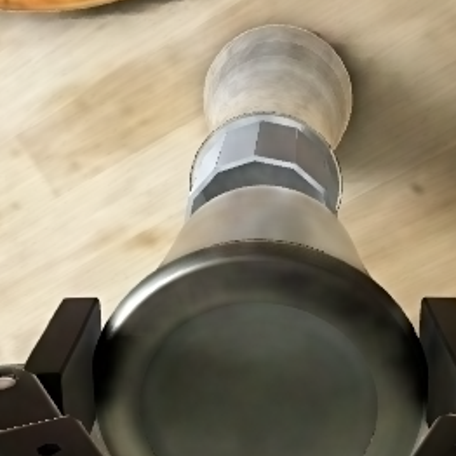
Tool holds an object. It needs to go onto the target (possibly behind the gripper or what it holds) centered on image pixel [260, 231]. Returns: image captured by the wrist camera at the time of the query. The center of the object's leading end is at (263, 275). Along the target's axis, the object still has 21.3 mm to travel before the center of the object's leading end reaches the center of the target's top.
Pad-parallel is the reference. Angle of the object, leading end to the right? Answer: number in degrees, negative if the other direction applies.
1
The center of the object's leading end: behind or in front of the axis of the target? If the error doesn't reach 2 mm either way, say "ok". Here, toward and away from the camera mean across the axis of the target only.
behind
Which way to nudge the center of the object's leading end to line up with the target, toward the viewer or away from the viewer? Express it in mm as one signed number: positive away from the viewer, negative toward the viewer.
-4
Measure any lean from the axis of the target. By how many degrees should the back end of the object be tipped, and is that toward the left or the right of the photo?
2°, toward the left.
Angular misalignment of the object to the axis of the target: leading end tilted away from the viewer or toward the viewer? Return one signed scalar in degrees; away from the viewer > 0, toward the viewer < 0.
-1
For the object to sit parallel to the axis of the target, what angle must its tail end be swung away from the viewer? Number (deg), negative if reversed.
-1
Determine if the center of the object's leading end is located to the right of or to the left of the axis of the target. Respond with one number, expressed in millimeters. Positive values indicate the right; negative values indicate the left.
2
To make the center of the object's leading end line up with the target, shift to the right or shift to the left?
left
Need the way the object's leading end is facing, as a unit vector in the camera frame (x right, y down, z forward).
[0.02, -0.40, 0.91]
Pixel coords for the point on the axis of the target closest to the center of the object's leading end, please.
(256, 261)
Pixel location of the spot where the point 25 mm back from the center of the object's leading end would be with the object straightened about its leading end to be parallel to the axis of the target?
(259, 318)
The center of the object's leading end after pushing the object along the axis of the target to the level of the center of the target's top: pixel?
(267, 245)
